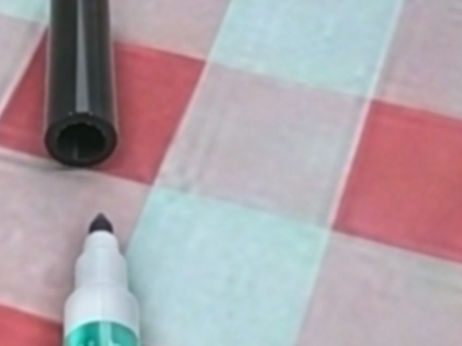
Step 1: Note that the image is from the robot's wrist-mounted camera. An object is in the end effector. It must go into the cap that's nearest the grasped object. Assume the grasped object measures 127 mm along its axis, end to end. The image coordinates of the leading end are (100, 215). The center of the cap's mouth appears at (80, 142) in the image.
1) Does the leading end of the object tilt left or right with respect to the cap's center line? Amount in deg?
0.5 degrees right

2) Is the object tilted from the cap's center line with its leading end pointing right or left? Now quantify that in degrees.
0.5 degrees right

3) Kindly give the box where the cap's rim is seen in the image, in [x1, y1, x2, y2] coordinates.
[56, 123, 105, 160]

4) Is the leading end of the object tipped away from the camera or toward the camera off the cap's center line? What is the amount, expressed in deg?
7.3 degrees away

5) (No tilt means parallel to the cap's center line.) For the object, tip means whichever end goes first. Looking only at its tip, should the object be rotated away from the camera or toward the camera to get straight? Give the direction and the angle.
Toward the camera, 7.3°

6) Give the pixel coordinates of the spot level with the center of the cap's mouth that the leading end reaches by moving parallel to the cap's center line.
(99, 149)

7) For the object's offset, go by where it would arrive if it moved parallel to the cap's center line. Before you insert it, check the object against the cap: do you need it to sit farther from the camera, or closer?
Closer

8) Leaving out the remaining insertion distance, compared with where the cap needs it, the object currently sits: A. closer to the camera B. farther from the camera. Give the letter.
B

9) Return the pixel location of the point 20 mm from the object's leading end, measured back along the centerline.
(101, 284)

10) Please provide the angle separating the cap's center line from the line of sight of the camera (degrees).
45.8

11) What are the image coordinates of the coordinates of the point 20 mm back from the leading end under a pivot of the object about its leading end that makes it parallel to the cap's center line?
(102, 292)

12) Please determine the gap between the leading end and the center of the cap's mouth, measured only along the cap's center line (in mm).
18

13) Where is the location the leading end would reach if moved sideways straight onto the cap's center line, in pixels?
(81, 208)

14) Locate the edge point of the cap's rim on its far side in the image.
(81, 160)
